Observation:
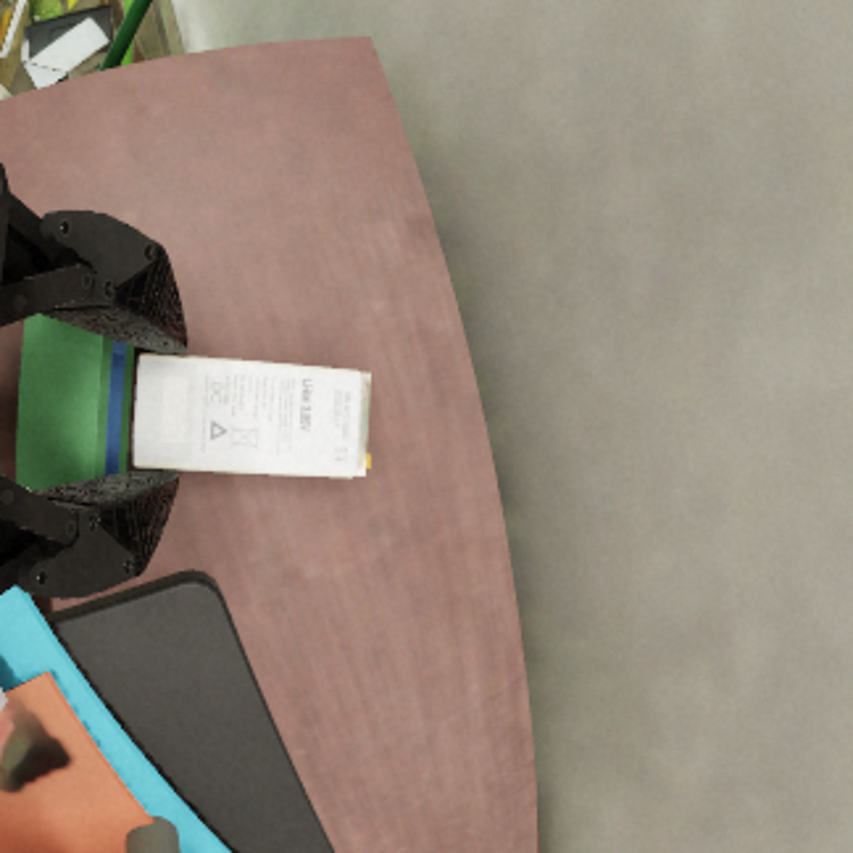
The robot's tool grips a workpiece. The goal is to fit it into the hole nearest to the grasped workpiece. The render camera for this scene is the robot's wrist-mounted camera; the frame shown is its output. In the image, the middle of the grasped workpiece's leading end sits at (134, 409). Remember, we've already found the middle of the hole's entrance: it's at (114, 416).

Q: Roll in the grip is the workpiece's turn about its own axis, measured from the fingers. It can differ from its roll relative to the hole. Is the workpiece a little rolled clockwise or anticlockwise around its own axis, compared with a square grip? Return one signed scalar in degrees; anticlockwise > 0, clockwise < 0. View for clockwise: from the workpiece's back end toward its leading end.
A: -2
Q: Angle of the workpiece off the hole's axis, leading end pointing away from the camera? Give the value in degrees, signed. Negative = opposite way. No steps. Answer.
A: -19
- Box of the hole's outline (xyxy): [105, 348, 125, 483]
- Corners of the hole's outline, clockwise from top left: (113, 348), (125, 351), (117, 480), (105, 483)
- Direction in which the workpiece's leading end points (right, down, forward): [-0.97, -0.06, -0.25]
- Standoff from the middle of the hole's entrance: 5.0 mm
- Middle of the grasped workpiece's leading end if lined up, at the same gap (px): (126, 417)
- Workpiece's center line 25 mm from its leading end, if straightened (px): (195, 414)
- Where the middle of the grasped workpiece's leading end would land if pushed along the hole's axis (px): (123, 409)
